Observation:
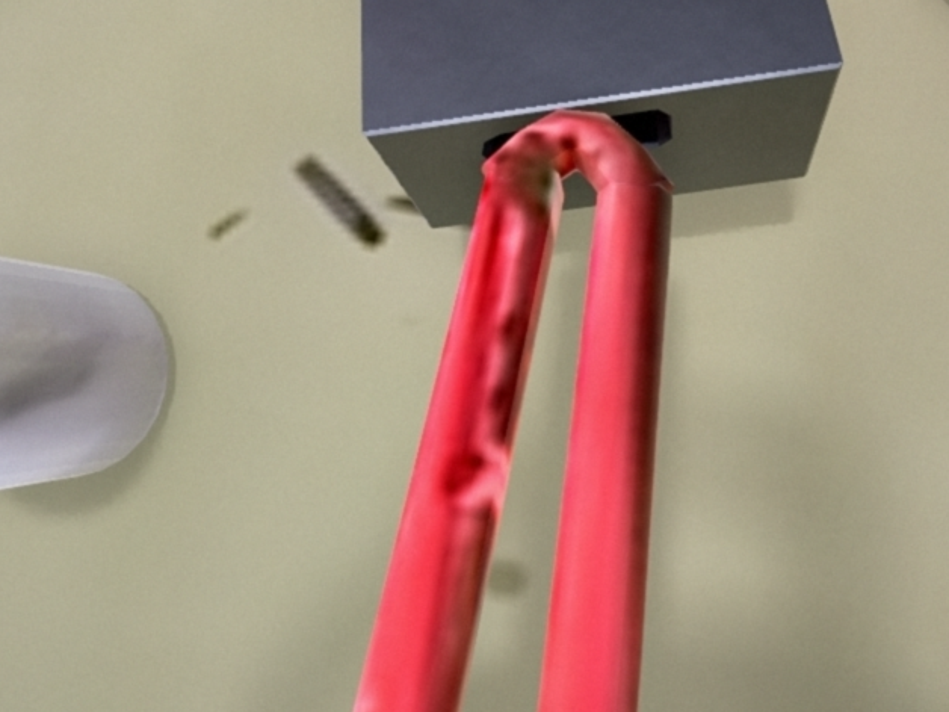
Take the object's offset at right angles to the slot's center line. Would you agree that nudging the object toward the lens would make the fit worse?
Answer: Yes
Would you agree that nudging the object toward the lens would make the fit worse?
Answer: Yes
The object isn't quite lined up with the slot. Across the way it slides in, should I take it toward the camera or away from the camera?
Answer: away
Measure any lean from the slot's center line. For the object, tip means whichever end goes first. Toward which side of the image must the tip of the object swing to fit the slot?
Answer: Left
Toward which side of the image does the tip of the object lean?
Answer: Right
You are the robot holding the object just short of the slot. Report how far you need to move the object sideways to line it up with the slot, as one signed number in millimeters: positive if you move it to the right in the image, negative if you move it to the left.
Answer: -1.4 mm
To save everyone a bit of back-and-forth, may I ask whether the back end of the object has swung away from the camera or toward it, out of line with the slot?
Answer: Toward
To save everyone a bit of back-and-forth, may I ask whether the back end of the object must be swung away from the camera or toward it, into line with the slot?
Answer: Away
